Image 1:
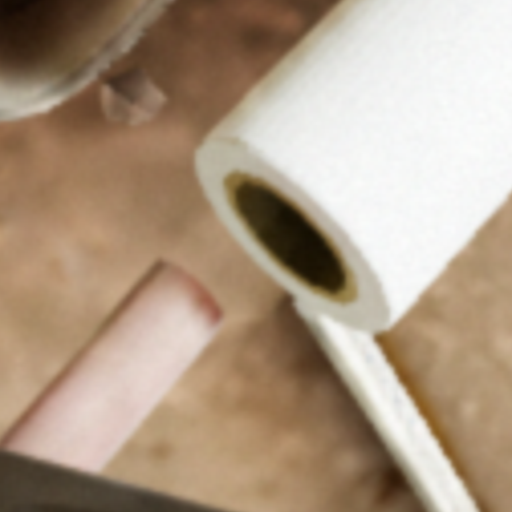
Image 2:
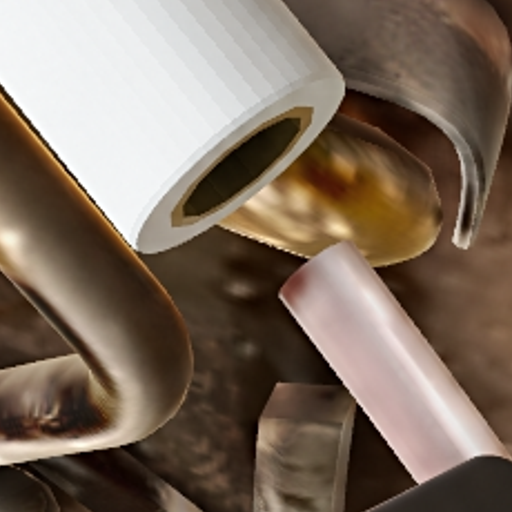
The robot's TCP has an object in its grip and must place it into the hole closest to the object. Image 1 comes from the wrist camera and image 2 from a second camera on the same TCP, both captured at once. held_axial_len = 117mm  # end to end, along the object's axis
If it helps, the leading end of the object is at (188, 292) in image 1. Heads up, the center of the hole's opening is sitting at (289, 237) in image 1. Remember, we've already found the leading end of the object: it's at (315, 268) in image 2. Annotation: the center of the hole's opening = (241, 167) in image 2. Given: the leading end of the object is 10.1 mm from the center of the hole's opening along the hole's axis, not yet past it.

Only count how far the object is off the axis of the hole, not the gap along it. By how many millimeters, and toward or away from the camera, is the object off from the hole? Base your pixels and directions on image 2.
3.0 mm away from the camera.
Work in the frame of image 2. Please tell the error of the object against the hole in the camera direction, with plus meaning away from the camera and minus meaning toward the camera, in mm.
+3.0 mm
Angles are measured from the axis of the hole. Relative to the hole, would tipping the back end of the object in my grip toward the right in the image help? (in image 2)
Yes
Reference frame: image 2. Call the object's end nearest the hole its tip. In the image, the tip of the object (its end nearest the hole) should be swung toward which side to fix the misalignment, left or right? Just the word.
left
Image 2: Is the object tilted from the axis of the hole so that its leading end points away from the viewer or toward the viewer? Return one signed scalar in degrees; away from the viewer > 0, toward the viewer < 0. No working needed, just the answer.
3
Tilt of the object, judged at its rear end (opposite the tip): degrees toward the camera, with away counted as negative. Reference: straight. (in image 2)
3°
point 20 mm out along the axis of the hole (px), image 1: (135, 401)
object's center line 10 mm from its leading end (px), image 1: (114, 378)
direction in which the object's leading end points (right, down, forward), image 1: [0.64, -0.60, 0.48]
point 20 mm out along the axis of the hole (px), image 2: (389, 351)
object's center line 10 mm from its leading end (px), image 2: (383, 360)
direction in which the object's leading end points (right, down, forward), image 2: [-0.59, -0.80, 0.08]
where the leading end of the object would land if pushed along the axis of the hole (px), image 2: (242, 178)
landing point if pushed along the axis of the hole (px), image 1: (265, 212)
